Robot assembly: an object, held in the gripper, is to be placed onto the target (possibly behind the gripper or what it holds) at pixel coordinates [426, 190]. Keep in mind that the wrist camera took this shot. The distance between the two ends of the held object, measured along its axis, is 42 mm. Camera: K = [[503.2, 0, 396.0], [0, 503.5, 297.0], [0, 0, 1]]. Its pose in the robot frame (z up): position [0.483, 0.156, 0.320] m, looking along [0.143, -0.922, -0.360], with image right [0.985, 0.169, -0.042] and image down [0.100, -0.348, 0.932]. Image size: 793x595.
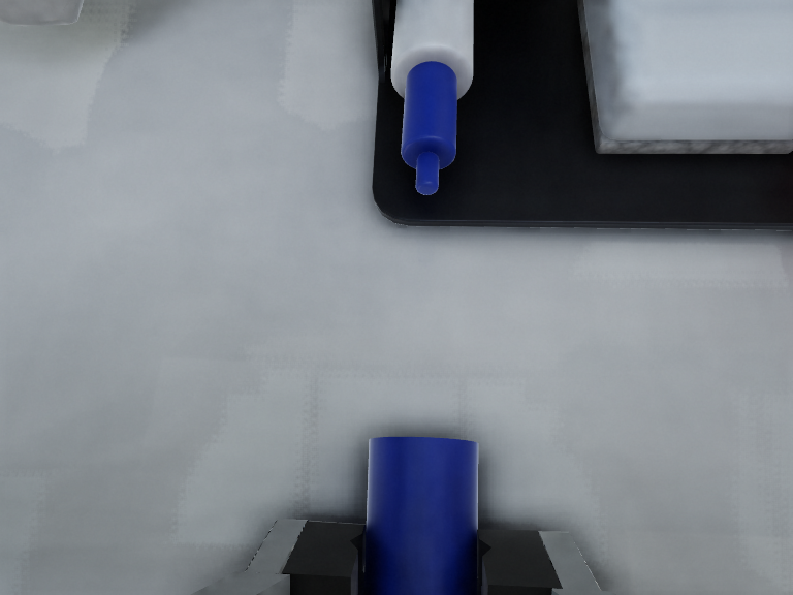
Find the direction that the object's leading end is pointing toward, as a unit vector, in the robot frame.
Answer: [-0.01, 0.01, -1.00]

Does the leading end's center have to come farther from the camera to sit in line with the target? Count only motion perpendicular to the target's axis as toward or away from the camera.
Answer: No

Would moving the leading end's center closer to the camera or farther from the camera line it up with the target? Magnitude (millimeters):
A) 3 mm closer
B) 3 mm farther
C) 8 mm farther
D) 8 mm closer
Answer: D

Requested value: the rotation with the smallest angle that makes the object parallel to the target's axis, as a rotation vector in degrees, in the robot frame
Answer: [-1, 0, 0]

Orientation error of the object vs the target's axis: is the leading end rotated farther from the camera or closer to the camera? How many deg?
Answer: Closer, 1 deg

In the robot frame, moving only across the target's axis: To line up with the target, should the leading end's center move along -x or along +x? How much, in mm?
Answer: -x, 2 mm
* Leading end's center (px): (423, 441)
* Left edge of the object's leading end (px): (369, 439)
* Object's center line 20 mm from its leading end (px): (420, 570)
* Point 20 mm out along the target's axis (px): (424, 286)
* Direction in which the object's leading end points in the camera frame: [0.04, -0.94, 0.35]
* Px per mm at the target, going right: 5.2
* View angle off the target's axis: 57 deg
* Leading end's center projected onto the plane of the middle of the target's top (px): (428, 212)
